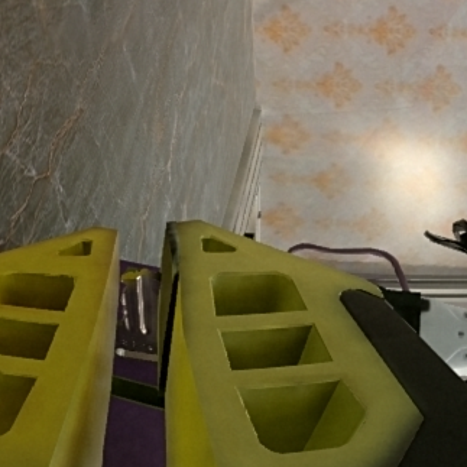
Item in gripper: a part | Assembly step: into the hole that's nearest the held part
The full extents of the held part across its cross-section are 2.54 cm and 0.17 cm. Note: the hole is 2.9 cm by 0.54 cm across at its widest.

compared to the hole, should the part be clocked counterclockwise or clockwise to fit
clockwise

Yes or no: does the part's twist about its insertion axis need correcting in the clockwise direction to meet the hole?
Yes

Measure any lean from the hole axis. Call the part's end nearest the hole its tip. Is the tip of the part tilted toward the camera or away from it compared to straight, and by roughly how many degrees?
Away from the camera, 18.9°

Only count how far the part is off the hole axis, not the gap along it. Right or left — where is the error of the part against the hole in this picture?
Right

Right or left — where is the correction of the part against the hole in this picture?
Left

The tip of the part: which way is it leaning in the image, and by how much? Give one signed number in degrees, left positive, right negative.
2.2°

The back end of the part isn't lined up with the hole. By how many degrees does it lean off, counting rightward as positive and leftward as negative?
+2.2°

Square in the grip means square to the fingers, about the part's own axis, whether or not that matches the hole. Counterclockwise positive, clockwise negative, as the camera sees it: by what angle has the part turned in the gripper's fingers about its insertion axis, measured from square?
-8.9°

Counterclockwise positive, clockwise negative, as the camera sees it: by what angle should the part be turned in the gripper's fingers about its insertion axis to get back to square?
8.9°

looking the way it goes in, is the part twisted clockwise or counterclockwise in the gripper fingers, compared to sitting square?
clockwise
